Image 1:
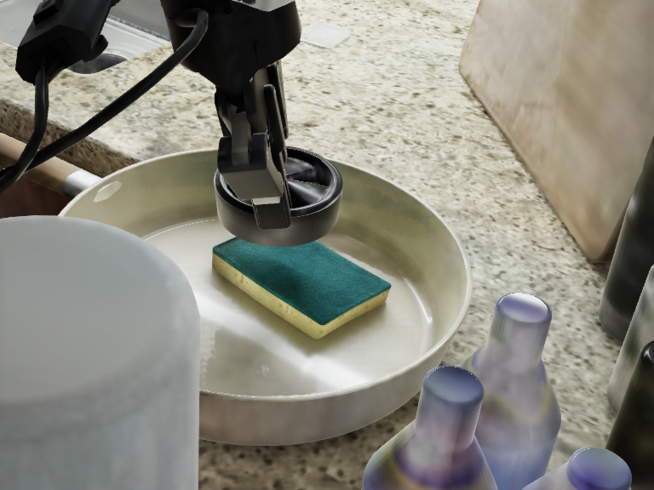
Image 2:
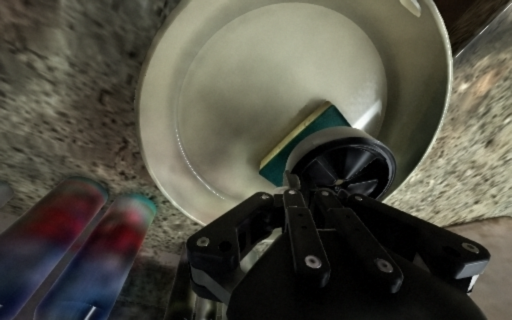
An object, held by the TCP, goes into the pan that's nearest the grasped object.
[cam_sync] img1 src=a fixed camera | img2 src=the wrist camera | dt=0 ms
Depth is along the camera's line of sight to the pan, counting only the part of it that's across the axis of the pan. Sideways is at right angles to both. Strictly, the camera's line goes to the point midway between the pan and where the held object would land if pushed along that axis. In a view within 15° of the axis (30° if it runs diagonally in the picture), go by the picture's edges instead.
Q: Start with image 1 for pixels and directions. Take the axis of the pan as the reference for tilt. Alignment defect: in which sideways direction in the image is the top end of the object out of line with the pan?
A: Left
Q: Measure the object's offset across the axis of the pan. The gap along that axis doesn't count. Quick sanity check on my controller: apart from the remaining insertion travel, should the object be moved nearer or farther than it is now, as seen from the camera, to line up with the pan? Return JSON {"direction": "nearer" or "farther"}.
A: {"direction": "nearer"}
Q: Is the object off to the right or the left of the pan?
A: It's off to the right.
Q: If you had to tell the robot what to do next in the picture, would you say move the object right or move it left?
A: I'd say move it left.
